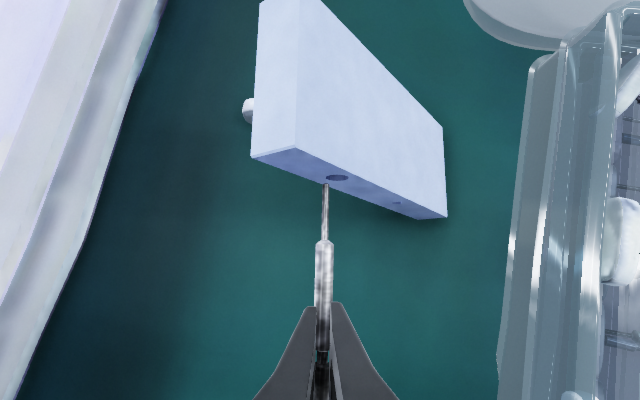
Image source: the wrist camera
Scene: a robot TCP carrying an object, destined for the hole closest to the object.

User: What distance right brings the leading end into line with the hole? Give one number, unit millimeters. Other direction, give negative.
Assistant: 3.6

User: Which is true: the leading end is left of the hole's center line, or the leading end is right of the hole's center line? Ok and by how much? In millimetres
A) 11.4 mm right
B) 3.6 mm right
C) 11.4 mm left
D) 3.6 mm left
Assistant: D

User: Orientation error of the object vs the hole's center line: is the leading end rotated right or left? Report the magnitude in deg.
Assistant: Right, 1 degree

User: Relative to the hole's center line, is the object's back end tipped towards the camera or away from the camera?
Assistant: Away

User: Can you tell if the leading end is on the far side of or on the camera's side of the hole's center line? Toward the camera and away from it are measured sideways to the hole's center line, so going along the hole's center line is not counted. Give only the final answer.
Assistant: Camera's side

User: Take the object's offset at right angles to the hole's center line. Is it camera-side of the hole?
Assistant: Yes.

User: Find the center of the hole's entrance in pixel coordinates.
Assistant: (337, 177)

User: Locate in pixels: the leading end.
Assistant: (325, 183)

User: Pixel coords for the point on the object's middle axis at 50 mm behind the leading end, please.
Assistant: (322, 345)

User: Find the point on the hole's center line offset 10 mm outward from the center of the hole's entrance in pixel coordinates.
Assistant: (336, 207)

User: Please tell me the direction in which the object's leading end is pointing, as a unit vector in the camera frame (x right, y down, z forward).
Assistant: [0.02, -1.00, 0.08]

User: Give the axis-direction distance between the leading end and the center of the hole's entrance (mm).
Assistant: 3.2 mm

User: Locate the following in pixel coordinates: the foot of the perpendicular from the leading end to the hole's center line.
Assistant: (337, 187)

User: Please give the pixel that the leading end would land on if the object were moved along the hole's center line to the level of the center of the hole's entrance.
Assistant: (326, 173)

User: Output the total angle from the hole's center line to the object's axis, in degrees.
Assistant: 8 degrees
